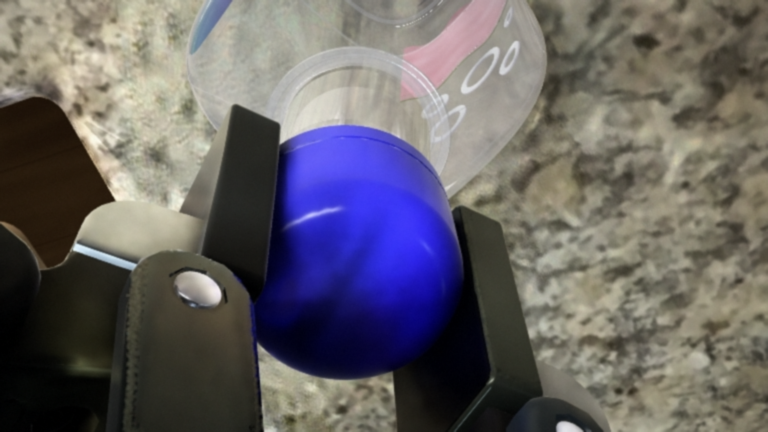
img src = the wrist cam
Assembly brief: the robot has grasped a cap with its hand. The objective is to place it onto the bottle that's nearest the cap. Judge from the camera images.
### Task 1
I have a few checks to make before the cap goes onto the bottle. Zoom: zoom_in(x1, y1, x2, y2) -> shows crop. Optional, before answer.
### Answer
zoom_in(140, 40, 520, 420)
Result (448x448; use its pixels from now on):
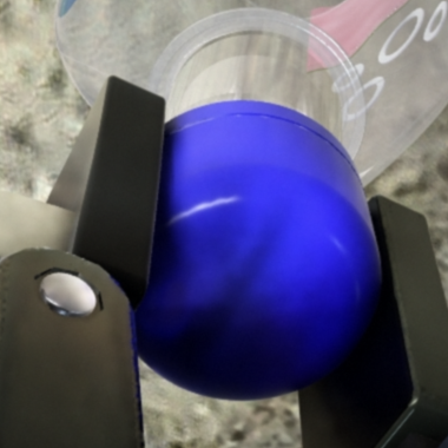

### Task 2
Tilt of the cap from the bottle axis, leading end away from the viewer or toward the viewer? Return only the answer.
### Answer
Away

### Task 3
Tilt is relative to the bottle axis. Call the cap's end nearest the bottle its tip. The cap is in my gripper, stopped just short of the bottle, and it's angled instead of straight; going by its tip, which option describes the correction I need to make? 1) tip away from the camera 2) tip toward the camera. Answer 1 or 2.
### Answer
2

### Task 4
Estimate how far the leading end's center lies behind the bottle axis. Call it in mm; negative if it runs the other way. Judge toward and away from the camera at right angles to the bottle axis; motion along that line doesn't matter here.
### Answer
0

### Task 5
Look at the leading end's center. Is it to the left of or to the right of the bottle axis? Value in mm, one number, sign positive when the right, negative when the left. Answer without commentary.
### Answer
0

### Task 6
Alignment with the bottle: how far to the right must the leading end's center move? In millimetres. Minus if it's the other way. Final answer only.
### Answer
0

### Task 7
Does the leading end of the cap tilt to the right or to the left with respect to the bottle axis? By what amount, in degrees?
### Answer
Left, 7°

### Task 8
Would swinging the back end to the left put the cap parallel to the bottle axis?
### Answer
Yes

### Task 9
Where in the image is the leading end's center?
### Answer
x=240, y=214

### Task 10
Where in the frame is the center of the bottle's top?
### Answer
x=244, y=183

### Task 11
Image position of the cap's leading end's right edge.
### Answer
x=361, y=227

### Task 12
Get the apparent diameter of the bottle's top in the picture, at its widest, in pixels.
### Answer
198 px

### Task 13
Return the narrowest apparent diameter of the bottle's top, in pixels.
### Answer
172 px

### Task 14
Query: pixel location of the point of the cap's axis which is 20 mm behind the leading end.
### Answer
x=248, y=306

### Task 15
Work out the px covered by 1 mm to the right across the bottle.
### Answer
7.8

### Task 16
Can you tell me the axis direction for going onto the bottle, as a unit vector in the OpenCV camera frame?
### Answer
[0.04, -0.49, 0.87]

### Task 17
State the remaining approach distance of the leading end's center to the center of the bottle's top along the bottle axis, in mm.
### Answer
7 mm

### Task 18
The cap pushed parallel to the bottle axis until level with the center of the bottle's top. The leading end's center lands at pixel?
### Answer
x=245, y=186

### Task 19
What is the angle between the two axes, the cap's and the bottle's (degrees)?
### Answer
7°
